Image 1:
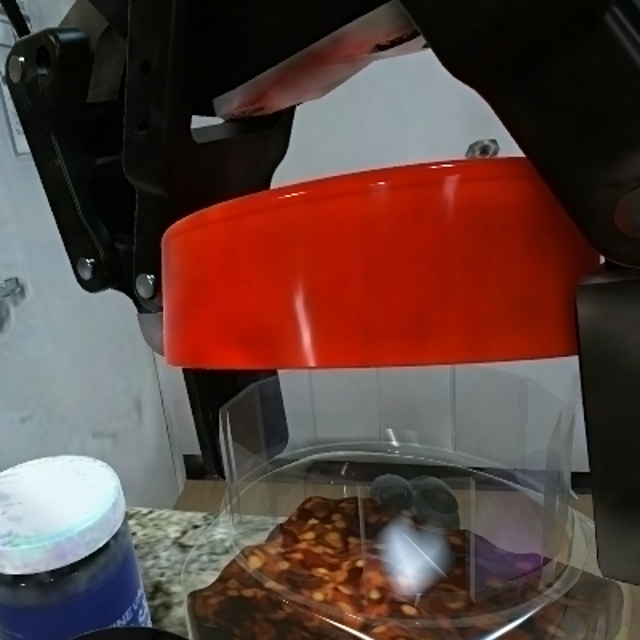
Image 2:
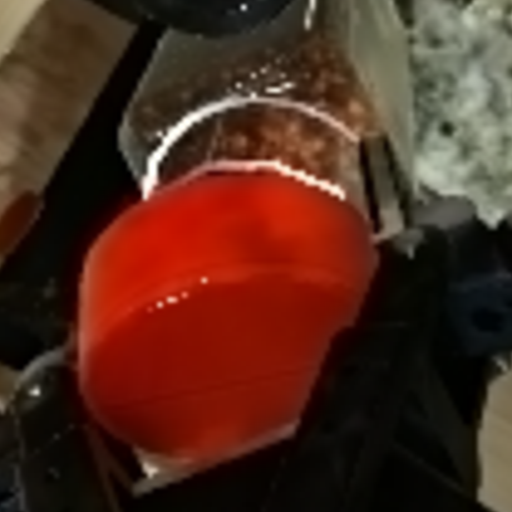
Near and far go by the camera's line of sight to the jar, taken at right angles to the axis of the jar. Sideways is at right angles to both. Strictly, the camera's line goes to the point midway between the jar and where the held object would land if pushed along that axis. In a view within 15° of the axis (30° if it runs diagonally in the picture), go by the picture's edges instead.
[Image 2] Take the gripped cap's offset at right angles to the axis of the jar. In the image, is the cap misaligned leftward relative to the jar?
Yes

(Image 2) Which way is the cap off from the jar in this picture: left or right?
left

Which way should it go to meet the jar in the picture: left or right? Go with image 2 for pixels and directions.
Right

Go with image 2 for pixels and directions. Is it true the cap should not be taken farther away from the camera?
No

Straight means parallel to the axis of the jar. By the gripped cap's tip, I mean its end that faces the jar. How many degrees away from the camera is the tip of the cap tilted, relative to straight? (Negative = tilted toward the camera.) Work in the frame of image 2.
-10°

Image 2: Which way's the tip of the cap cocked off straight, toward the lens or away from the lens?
Toward

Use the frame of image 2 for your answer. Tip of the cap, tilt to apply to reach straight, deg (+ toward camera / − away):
-10°

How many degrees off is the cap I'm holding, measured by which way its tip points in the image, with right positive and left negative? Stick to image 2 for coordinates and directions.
-14°

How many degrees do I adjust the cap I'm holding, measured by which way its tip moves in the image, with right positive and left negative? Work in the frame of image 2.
14°

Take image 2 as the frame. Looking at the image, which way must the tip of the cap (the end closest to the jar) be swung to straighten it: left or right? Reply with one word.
right
